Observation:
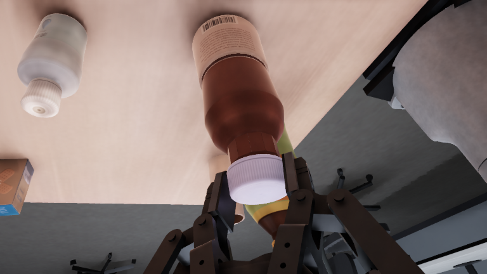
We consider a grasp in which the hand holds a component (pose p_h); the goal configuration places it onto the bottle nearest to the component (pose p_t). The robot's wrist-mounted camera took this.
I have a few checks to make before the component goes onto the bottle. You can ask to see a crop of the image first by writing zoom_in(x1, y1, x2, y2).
zoom_in(190, 120, 290, 220)
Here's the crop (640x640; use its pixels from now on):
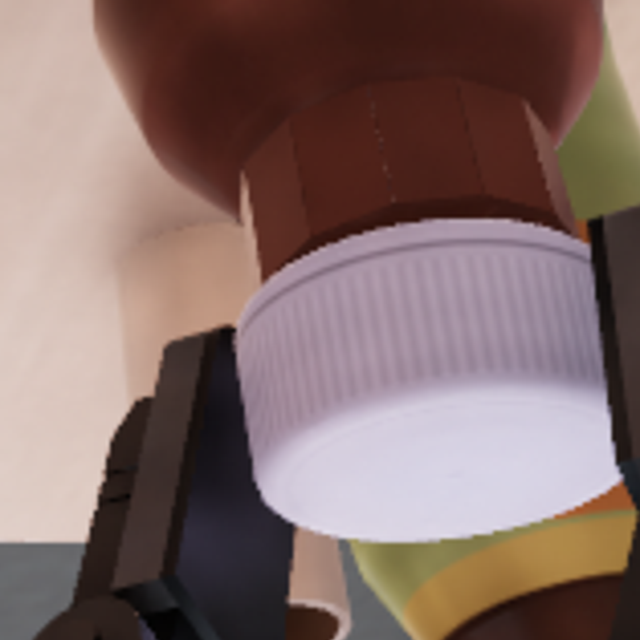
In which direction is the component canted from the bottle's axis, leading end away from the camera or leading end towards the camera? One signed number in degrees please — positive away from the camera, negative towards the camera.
-3
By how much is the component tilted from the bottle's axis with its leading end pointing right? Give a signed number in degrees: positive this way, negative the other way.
4
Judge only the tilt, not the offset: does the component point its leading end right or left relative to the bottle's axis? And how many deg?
Right, 4°
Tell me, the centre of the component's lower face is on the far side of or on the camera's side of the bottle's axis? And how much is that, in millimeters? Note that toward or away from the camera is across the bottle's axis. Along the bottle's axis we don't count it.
Far side, 0.2 mm
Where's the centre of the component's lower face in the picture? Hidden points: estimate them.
[427, 310]
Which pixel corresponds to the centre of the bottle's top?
[420, 290]
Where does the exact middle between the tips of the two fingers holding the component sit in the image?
[436, 365]
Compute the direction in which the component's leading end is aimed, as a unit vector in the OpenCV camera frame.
[-0.11, -0.83, 0.55]
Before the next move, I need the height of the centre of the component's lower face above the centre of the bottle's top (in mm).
2.5 mm
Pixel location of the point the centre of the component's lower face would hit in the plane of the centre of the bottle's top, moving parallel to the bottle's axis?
[422, 290]
